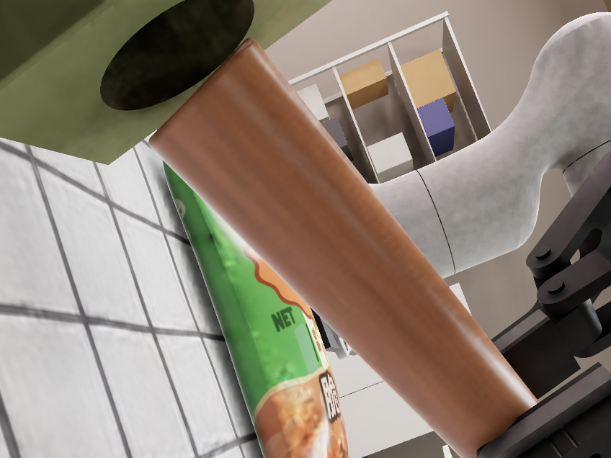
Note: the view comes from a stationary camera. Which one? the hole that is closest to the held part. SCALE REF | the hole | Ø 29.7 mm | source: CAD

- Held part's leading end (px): [196, 86]
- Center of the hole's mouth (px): [180, 54]
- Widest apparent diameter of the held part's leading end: 151 px
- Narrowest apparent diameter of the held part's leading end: 1 px
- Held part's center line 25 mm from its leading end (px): [293, 196]
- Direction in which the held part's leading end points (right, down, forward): [-0.60, -0.63, -0.50]
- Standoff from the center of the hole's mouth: 0.43 cm
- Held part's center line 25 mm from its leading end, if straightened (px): [282, 209]
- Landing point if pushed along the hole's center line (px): [180, 64]
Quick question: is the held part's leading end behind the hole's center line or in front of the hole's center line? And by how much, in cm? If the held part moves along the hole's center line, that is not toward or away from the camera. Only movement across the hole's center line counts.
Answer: 0.31 cm behind
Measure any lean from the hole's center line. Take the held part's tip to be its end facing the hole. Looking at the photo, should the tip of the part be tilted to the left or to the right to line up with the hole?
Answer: To the right.
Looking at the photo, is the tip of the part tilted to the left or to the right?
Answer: To the left.
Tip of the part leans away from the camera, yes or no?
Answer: No
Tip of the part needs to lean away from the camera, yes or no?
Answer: Yes
